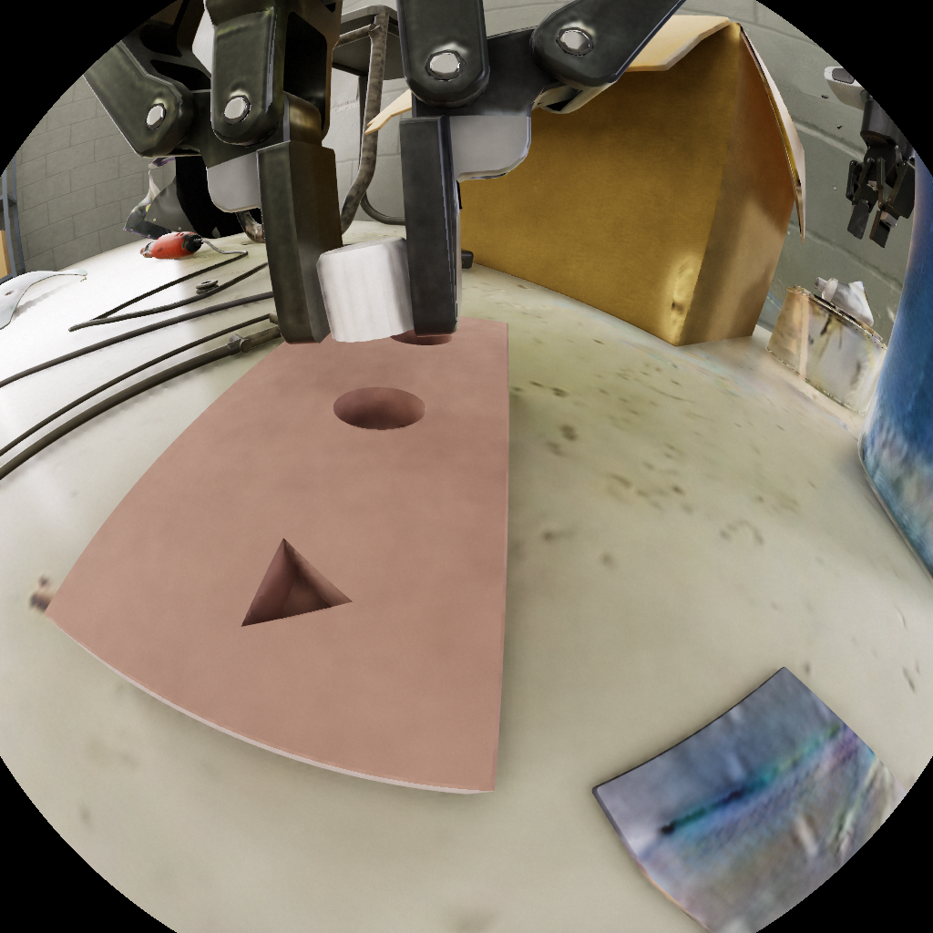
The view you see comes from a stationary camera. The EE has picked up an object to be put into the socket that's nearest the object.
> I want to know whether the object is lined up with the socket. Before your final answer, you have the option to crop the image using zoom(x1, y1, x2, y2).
zoom(270, 200, 570, 500)
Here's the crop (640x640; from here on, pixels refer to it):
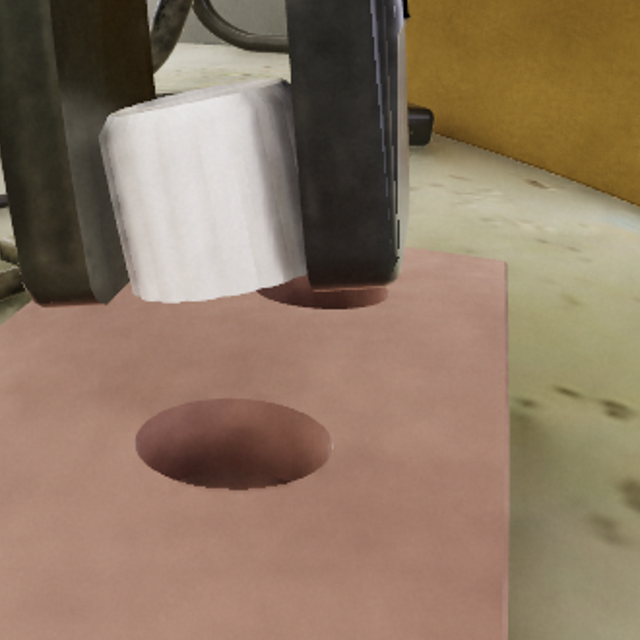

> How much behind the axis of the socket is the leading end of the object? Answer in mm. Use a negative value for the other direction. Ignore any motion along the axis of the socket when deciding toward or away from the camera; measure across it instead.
-0.3
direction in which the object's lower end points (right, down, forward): [0.10, 0.76, 0.64]
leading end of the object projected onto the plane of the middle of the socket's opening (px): x=233, y=441

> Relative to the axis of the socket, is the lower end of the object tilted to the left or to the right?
right
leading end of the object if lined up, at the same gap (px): x=232, y=265
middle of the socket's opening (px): x=233, y=439
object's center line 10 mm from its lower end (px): x=210, y=161
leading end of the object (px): x=232, y=267
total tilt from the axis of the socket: 12.0°
